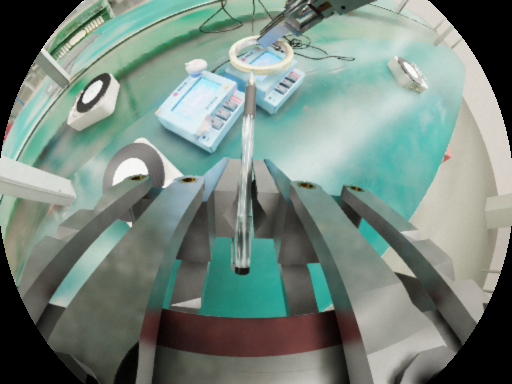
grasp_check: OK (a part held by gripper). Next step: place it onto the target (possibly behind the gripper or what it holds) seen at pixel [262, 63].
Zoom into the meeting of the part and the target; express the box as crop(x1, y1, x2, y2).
crop(190, 0, 330, 140)
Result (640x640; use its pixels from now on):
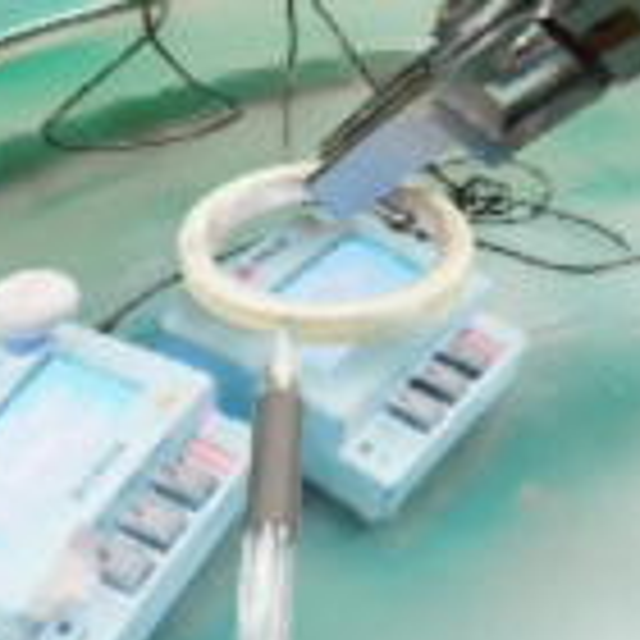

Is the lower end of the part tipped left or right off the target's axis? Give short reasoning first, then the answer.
Lower end at (325, 256)
10 mm back along its center line: (324, 234)
If it were straight, that would be at (328, 234)
The difference has a component of 3.7 px left
At about 3.1 px/mm, that's 3.7 / 3.1 = 1.2 mm
Its top leans asin(1.2 / 10) = 7° that way, so its lower end points right
Answer: right

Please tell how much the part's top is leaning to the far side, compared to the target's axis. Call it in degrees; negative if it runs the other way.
-1

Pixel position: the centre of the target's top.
(332, 292)

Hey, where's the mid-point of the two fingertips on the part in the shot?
(339, 177)

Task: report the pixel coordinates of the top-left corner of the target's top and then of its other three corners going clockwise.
(152, 323), (323, 198), (493, 278), (344, 420)

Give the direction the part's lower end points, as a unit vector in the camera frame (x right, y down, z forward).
[0.04, 0.15, 0.99]

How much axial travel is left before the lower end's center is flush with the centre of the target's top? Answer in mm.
14.3 mm

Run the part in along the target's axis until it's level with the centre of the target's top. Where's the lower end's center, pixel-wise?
(321, 286)
